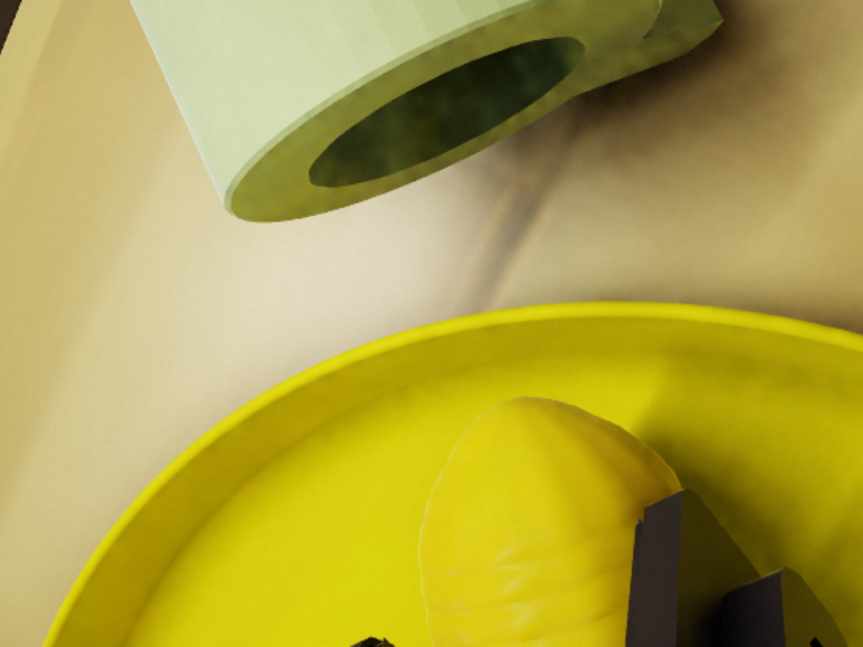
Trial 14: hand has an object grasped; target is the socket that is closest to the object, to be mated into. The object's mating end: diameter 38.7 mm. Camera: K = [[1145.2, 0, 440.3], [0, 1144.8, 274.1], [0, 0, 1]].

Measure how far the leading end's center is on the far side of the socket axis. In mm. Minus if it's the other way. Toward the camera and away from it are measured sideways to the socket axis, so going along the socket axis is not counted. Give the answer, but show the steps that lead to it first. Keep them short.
Leading end at [506, 400], socket at [447, 116]
Gap along the axis ≈ 36.4 mm
Pushed straight in, it lands at [390, 157]
Its miss has a component of 12.0 px to the far side
Scale that way ≈ 1.72 px/mm
Offset = 12.0 / 1.72 = 7.0 mm
Answer: 7.0
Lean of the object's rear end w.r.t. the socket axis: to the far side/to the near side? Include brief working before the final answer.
If it were straight, the object would be seen about 91° from end-on
It's seen about 92° from end-on
Its rear end leans 92 - 91 = 1° to the far side, so its leading end points to the near side
Answer: Far side
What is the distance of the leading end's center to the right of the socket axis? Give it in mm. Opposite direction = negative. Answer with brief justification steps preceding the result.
Leading end at [506, 400], socket at [447, 116]
Gap along the axis ≈ 36.4 mm
Pushed straight in, it lands at [390, 157]
Its miss has a component of 68.7 px left
Scale that way ≈ 7.52 px/mm
Offset = 68.7 / 7.52 = 9.1 mm
Answer: -9.1
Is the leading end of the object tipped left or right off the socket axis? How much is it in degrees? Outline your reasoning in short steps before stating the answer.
Leading end at [506, 400]
30 mm back along its center line: [580, 620]
If it were straight, that would be at [607, 611]
The difference has a component of 28.2 px left
At about 7.68 px/mm, that's 28.2 / 7.68 = 3.7 mm
Its rear end leans asin(3.7 / 30) = 7° that way, so its leading end points right
Answer: Right, 7 deg
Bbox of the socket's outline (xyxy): [309, 37, 583, 187]
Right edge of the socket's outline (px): [584, 50]
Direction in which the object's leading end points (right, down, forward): [-0.32, -0.95, 0.08]
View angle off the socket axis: 77 deg
